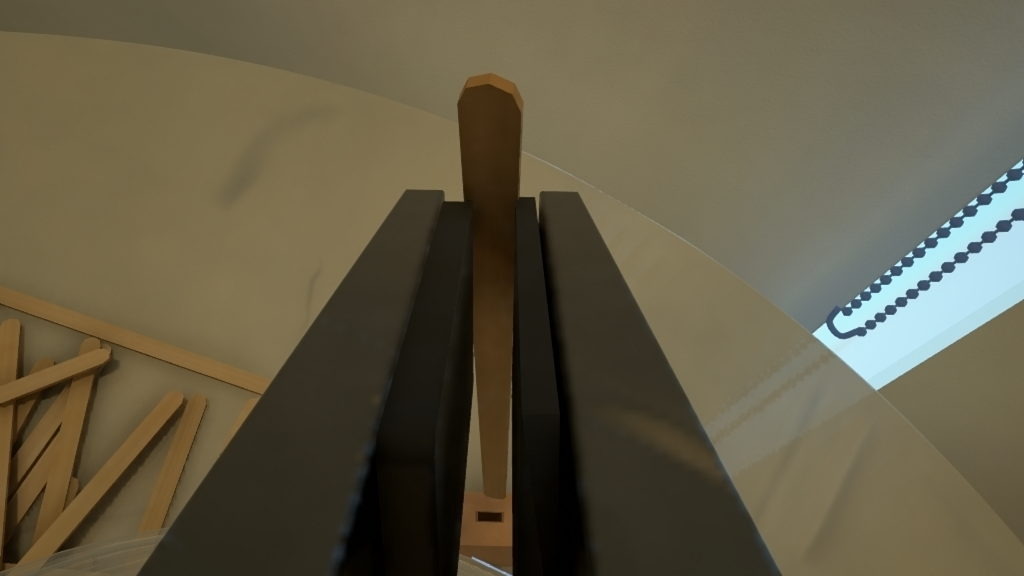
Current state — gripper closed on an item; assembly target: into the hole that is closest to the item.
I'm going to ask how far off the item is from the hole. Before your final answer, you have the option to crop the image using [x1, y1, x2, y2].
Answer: [430, 420, 570, 560]
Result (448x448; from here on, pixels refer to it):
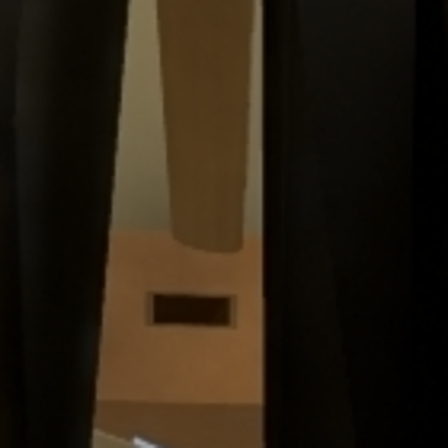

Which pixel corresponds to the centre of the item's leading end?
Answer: (208, 244)

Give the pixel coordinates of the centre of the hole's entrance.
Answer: (191, 310)

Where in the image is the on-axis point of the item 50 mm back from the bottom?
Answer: (206, 34)

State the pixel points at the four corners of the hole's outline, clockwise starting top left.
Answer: (153, 294), (229, 297), (229, 326), (153, 323)

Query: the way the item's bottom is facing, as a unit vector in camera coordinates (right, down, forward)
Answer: [-0.02, 0.51, 0.86]

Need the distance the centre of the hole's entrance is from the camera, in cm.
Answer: 20.5 cm

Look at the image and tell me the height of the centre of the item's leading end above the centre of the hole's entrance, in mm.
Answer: 21.5 mm

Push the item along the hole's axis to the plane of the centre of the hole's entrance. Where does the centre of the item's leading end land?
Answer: (161, 310)

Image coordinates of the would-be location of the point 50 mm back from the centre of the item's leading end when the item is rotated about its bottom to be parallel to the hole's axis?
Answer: (367, 22)

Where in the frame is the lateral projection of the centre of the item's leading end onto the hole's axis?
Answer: (242, 244)

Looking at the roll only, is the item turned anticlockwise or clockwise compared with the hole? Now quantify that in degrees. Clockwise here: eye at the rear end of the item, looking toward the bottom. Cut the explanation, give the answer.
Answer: Clockwise, 11°

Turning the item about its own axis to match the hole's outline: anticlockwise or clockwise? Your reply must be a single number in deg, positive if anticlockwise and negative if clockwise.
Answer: +11

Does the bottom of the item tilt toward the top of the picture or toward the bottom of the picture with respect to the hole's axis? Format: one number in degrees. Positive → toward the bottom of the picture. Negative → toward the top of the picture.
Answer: -1

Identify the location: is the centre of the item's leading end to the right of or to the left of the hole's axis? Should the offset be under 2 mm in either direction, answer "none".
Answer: Left

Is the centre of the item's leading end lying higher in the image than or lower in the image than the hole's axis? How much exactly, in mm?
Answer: Lower, 0.1 mm

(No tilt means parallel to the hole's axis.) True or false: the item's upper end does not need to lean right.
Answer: false

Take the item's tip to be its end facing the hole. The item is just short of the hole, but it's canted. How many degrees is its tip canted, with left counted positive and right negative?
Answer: -11°

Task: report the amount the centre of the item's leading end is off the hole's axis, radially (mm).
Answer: 2.7 mm
